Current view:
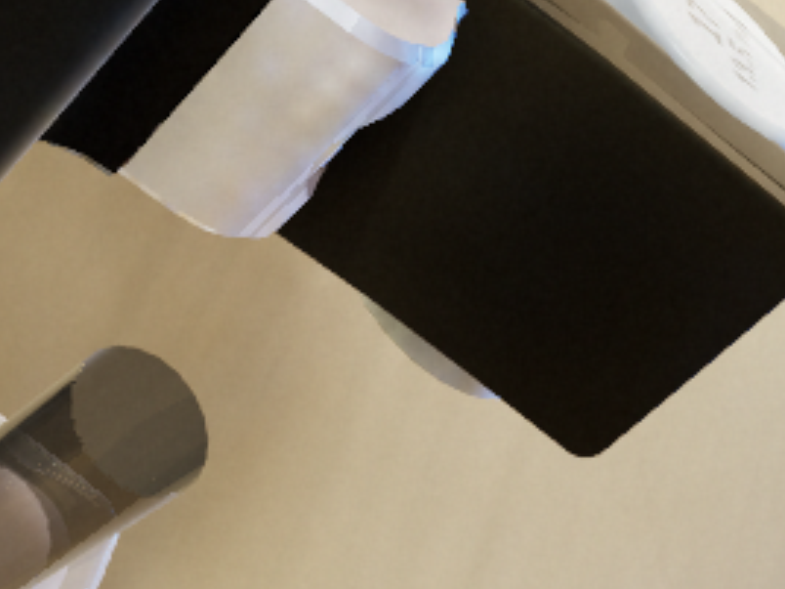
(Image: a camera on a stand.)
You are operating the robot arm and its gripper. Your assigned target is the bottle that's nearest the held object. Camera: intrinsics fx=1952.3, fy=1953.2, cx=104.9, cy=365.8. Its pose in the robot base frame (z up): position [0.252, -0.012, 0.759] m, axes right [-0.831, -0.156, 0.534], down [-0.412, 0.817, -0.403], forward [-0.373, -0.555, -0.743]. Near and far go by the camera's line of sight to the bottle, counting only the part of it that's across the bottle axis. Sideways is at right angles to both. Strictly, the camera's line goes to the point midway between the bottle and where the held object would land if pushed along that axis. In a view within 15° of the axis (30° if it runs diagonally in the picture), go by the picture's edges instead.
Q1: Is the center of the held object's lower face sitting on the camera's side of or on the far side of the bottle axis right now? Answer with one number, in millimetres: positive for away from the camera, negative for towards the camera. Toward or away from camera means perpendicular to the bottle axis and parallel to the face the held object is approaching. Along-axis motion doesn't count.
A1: 5.4

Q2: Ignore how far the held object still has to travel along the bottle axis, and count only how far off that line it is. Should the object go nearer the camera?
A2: Yes

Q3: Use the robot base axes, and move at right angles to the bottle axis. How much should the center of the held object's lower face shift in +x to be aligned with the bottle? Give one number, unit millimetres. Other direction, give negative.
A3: 7.1

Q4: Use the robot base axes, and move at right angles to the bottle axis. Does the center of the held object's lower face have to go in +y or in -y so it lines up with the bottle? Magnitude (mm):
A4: 1.3 mm +y

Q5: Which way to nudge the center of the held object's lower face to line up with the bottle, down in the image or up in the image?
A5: up

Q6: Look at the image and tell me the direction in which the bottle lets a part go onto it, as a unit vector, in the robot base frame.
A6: [0.00, 0.00, -1.00]

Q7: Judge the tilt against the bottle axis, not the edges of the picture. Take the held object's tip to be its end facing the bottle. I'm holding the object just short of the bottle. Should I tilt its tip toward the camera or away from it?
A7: Away from the camera.

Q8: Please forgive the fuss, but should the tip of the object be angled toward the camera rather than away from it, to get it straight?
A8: No

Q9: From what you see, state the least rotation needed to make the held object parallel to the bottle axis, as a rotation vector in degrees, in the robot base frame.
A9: [-15, 2, 0]

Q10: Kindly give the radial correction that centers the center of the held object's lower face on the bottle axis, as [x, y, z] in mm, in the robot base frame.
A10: [7.1, 1.3, 0.0]
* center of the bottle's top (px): [141, 420]
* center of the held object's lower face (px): [431, 302]
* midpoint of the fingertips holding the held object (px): [702, 236]
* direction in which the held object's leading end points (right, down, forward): [-0.58, 0.58, 0.57]
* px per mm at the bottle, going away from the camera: 9.4
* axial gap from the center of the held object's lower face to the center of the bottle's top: 26.7 mm
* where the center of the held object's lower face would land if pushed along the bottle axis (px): [215, 442]
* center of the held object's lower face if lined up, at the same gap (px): [351, 273]
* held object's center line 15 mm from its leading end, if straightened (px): [583, 204]
